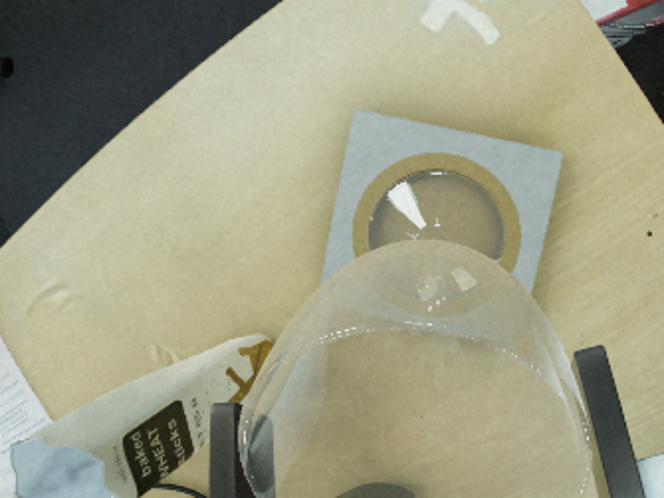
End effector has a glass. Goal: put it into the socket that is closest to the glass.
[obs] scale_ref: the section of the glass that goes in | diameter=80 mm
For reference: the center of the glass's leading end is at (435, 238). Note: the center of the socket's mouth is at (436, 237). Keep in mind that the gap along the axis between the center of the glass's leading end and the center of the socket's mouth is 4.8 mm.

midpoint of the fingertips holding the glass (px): (400, 356)
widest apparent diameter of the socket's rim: 137 px
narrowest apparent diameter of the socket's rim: 132 px
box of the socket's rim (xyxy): [368, 169, 504, 302]
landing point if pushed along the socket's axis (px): (436, 237)
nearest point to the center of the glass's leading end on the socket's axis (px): (435, 239)
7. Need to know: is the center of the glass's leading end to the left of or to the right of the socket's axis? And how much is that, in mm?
right, 0.2 mm
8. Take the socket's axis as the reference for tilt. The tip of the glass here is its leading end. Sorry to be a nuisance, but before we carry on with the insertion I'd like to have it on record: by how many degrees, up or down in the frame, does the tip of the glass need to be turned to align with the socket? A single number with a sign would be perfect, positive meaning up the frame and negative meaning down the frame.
-4°
